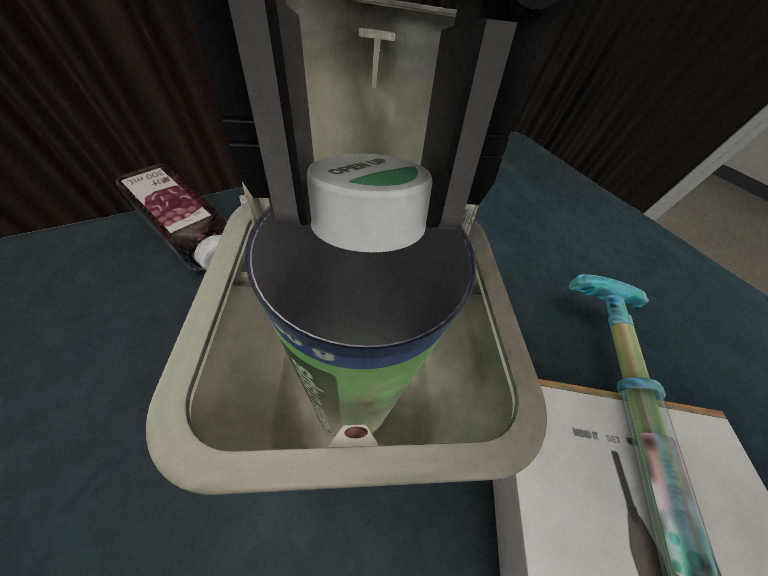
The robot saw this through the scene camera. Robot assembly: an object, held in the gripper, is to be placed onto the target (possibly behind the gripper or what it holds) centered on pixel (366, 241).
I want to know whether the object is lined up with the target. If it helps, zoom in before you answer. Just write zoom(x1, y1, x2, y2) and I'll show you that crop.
zoom(170, 70, 560, 460)
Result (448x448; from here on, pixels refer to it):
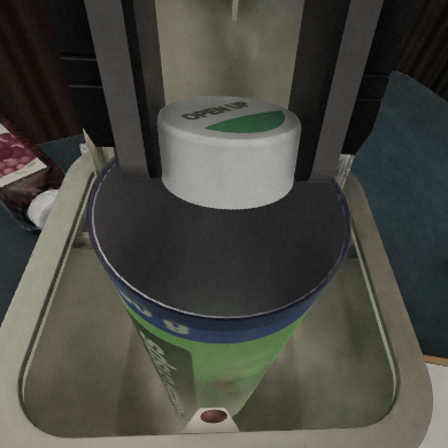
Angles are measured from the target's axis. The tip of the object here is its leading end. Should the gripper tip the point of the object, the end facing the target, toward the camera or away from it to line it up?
Away from it
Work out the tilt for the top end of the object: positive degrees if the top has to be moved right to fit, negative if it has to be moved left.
+3°
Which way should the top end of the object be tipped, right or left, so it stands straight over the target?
It should be tipped right.
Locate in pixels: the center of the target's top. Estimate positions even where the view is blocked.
x=225, y=196
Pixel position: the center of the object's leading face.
x=228, y=175
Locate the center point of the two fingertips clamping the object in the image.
x=229, y=135
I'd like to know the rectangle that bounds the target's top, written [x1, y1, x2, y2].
[85, 120, 353, 319]
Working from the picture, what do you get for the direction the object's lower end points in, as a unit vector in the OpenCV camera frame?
[-0.06, 0.77, 0.64]
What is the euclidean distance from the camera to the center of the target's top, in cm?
8.1 cm
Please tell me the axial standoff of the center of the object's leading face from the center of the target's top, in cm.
0.74
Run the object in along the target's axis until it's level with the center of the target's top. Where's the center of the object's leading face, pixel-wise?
x=226, y=197
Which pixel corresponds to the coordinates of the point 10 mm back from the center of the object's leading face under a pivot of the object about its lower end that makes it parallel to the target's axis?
x=231, y=139
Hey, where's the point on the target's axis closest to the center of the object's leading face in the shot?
x=227, y=174
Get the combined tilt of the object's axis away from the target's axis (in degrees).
16
